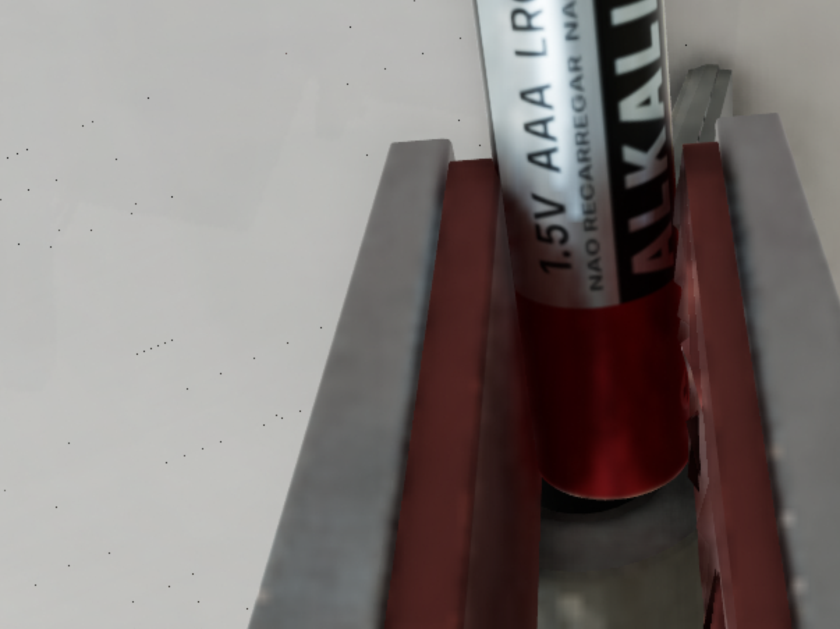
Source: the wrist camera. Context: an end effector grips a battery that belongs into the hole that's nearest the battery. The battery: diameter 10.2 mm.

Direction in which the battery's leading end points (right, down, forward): [0.11, 0.90, 0.42]
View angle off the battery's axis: 53°
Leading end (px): [613, 467]
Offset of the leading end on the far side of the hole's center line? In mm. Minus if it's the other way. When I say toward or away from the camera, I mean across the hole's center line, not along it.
-5
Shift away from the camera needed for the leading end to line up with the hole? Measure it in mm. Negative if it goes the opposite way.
+5
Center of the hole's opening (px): [584, 451]
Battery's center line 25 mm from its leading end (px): [577, 98]
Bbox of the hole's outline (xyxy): [505, 396, 664, 513]
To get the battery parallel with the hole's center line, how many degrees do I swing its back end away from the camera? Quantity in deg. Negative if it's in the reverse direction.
-10
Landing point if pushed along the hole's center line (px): [617, 500]
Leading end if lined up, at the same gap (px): [580, 419]
